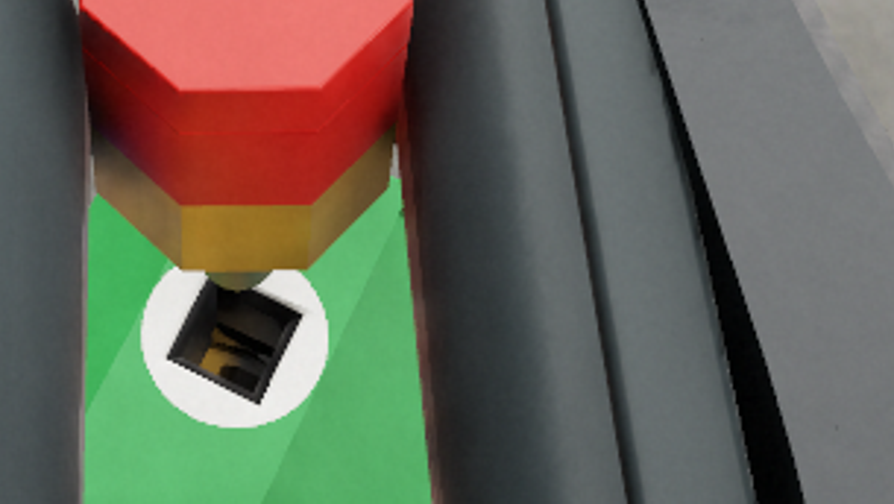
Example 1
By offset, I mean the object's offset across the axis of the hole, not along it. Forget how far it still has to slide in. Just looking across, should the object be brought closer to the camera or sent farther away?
farther away
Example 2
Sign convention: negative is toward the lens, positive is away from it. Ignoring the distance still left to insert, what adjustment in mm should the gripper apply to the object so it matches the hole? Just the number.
3.5
